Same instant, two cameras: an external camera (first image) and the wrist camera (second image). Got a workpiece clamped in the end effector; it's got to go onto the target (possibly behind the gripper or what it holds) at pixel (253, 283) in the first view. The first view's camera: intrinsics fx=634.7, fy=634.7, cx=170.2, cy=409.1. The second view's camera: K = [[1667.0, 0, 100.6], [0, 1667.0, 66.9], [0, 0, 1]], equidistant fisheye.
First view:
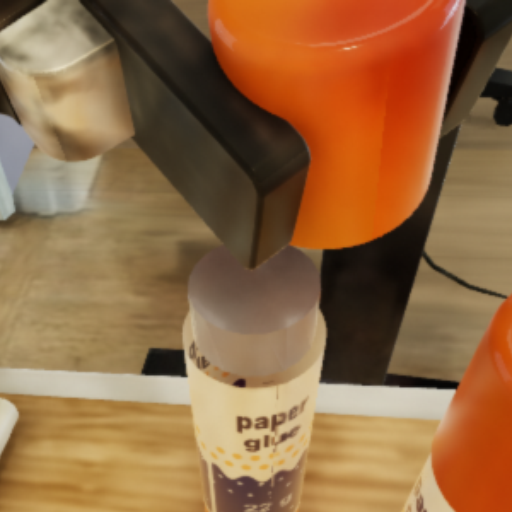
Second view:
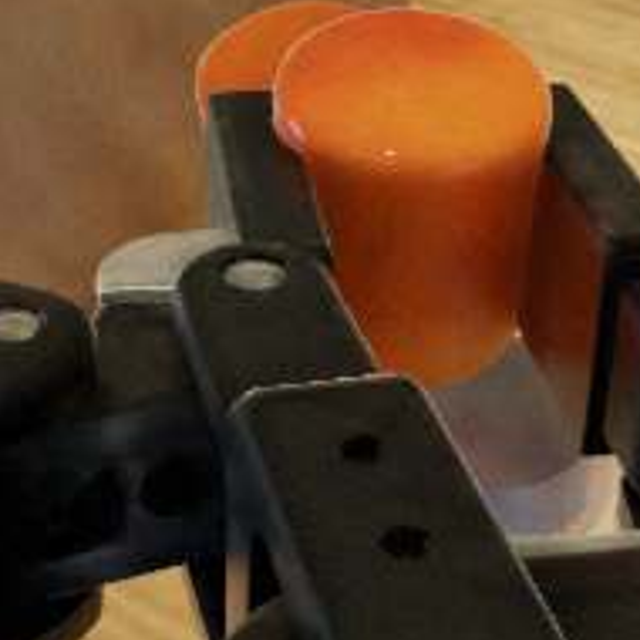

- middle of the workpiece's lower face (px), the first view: (329, 174)
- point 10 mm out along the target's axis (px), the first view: (254, 234)
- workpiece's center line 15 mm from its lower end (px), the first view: (330, 81)
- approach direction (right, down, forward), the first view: [0.10, 0.55, 0.83]
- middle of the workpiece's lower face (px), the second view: (392, 300)
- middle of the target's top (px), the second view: (504, 410)
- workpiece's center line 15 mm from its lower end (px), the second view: (405, 186)
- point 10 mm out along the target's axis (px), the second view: (501, 350)
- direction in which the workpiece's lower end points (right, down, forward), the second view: [0.02, 0.82, 0.57]
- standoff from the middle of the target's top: 17.2 mm
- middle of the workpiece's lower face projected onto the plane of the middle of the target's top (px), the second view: (405, 404)
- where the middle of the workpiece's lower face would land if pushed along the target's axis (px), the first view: (318, 265)
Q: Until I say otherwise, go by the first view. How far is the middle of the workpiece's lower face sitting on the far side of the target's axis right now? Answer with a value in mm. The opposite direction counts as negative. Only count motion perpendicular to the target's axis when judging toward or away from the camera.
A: 4.5
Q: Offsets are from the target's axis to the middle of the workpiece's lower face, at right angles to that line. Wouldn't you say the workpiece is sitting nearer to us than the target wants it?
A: No
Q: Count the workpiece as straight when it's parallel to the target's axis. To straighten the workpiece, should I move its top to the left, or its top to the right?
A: Top to the right
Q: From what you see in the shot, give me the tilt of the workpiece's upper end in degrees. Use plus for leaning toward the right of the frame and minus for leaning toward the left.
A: -6°
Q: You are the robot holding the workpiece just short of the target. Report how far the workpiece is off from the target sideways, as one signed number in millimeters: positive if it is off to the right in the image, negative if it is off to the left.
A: +10.1 mm
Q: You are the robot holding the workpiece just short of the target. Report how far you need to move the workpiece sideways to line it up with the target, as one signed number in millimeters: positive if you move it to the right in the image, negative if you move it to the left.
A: -10.1 mm
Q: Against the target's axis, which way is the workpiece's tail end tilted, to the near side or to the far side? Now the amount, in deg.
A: 10° to the near side
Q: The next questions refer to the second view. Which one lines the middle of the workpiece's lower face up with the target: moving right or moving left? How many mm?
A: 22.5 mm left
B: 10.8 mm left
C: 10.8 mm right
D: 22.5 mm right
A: C
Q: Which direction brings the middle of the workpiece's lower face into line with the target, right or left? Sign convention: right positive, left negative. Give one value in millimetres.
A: 10.8
